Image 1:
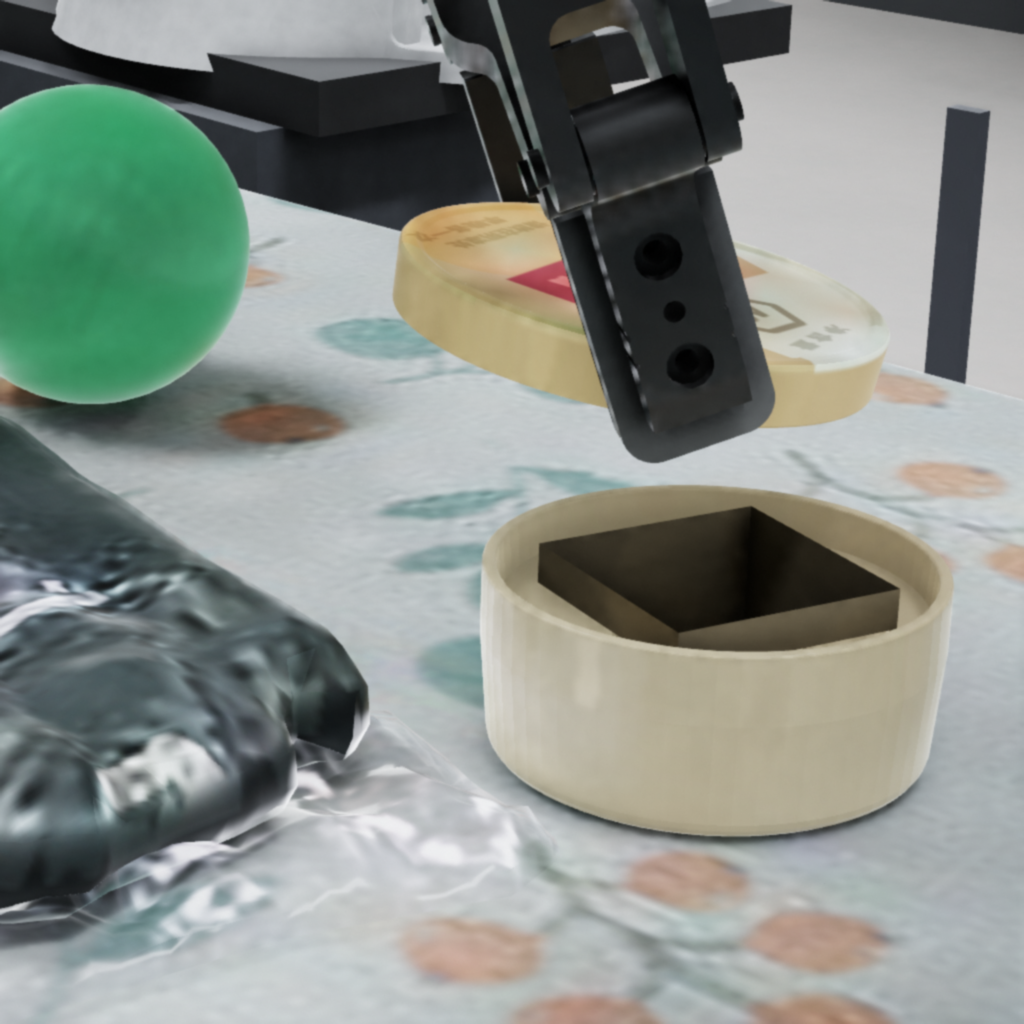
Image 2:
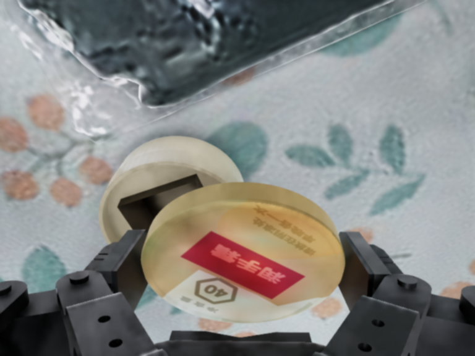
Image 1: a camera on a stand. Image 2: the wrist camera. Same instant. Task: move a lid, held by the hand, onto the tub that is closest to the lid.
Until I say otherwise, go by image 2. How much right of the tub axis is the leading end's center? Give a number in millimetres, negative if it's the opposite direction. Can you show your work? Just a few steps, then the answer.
Leading end at (242, 251), tub at (174, 226)
Gap along the axis ≈ 24.6 mm
Pushed straight on, it lands at (242, 213)
Its miss has a component of 65.9 px right
Scale that way ≈ 2.23 px/mm
Offset = 65.9 / 2.23 = 29.6 mm
So: 29.6
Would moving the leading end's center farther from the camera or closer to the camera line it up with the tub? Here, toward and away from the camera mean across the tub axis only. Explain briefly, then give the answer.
Image 2: leading end at (242, 251), tub at (174, 226)
Image 1: leading end at (632, 339), tub at (717, 563)
Let g be the gap along the axis, d the offset away from image 2's camera, and s the offset to the right in image 2
s ≈ 29.6 mm
In image 2 it looks 4.7 mm out along the axis: 0.65 g + 0.75 d - 0.1 s = 4.7
In image 1 it looks 33.0 mm out along the axis: 0.93 g + 0.04 d + 0.36 s = 33.0
Solving: g = 24.5 mm, d = -11.0 mm
So: farther
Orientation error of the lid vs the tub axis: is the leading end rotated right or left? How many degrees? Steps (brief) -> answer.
Leading end at (242, 251)
10 mm back along its center line: (242, 273)
If it were straight, that would be at (243, 271)
The difference has a component of 0.1 px left
At about 2.7 px/mm, that's 0.1 / 2.7 = 0.0 mm
Its tail end leans asin(0.0 / 10) = 0° that way
So: 0°
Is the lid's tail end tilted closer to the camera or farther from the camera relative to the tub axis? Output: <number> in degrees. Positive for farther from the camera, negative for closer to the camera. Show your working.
If it were straight, the lid would be seen about 43° from end-on
It's seen about 52° from end-on
Its tail end leans 52 - 43 = 9° farther from the camera, so its leading end points closer to the camera
So: 9
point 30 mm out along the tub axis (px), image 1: (729, 365)
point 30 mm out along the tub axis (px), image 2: (163, 276)
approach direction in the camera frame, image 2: [0.00, -0.54, 0.84]
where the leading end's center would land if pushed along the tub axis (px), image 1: (625, 492)
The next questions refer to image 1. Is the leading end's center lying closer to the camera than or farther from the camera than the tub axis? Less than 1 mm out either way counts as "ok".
farther
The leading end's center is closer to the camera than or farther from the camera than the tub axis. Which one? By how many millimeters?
28.2 mm farther
